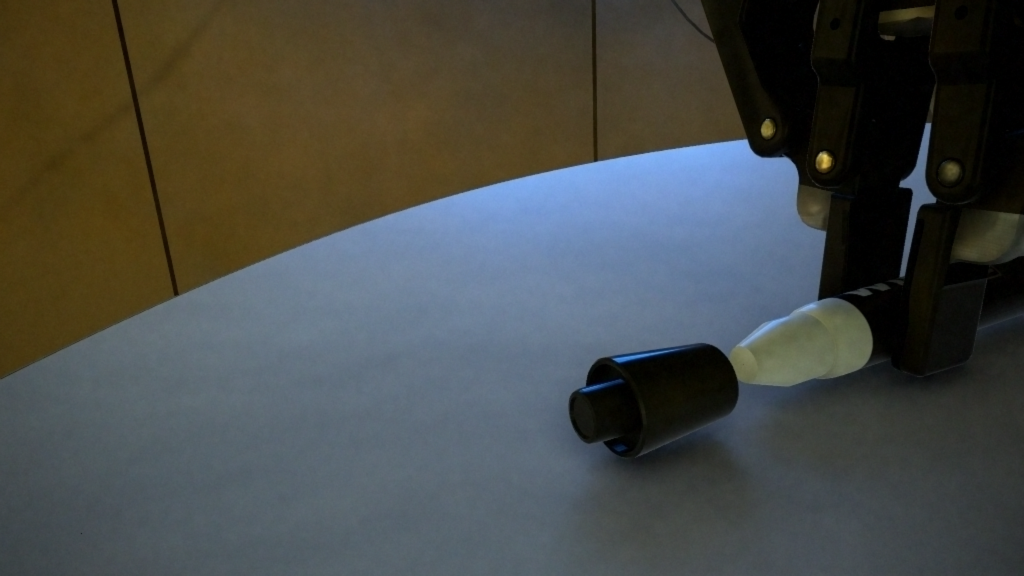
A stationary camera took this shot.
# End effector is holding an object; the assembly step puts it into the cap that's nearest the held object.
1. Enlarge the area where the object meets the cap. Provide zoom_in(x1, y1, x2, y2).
zoom_in(640, 200, 960, 520)
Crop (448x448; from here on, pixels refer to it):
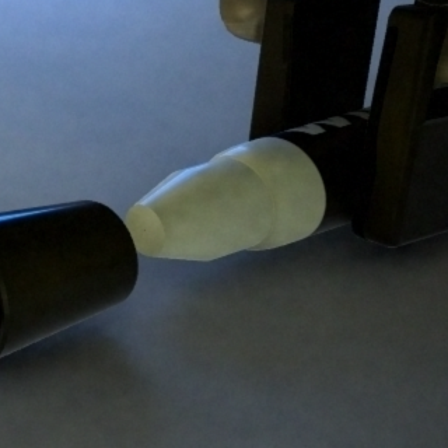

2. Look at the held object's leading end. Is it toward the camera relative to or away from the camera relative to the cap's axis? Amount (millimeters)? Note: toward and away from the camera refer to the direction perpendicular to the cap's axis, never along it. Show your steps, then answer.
Leading end at (144, 230), cap at (98, 252)
Gap along the axis ≈ 11.2 mm
Pushed straight in, it lands at (86, 246)
Its miss has a component of 9.1 px away from the camera
Scale that way ≈ 4.47 px/mm
Offset = 9.1 / 4.47 = 2.0 mm
Final answer: away, 2.0 mm

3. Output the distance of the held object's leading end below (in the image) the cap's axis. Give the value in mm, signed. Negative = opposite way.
-1.2

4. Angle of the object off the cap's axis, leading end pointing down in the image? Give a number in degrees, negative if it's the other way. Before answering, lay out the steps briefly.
Leading end at (144, 230)
30 mm back along its center line: (283, 187)
If it were straight, that would be at (282, 191)
The difference has a component of 3.6 px up in the image
At about 6.29 px/mm, that's 3.6 / 6.29 = 0.6 mm
Its rear end leans asin(0.6 / 30) = 1° that way, so its leading end points down in the image
Final answer: 1

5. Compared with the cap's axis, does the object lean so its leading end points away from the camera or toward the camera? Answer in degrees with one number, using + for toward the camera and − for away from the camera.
-1
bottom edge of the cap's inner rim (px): (115, 302)
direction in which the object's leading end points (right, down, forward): [-0.89, 0.19, -0.41]
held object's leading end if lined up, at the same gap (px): (156, 235)
